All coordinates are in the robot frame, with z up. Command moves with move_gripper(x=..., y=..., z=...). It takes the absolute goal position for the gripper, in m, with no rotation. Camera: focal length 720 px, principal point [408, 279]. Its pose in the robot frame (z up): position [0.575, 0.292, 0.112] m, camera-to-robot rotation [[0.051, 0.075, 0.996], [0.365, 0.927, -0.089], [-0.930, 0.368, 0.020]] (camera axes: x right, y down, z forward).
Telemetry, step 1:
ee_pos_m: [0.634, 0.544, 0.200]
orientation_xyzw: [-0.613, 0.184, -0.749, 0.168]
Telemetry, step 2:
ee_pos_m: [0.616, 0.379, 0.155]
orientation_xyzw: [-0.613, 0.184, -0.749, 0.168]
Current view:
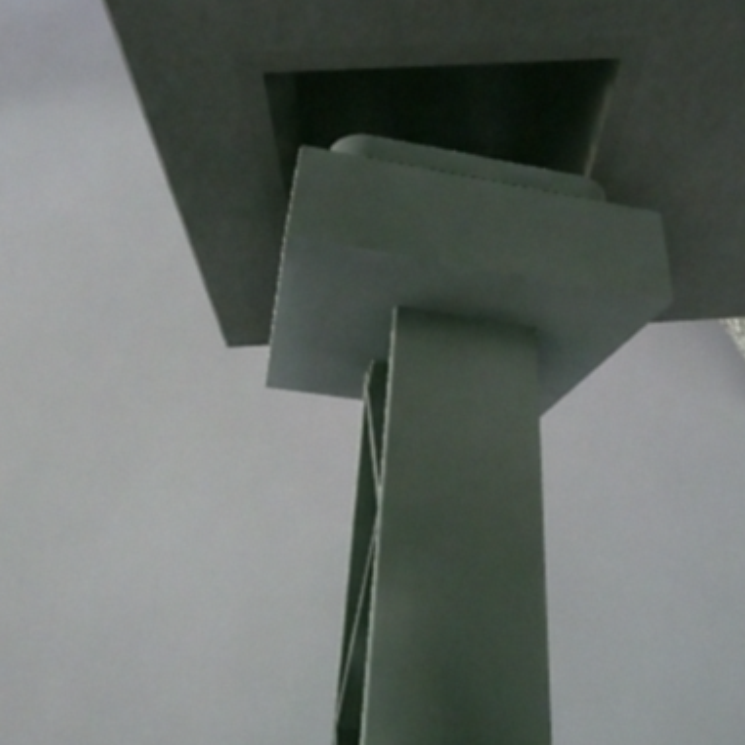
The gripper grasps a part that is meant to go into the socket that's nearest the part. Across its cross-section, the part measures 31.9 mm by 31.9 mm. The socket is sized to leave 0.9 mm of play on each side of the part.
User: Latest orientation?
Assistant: [-0.613, 0.184, -0.749, 0.168]

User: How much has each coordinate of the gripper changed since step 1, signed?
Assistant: [-0.018, -0.165, -0.045]

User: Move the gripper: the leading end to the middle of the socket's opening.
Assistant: move_gripper(x=0.619, y=0.374, z=0.154)
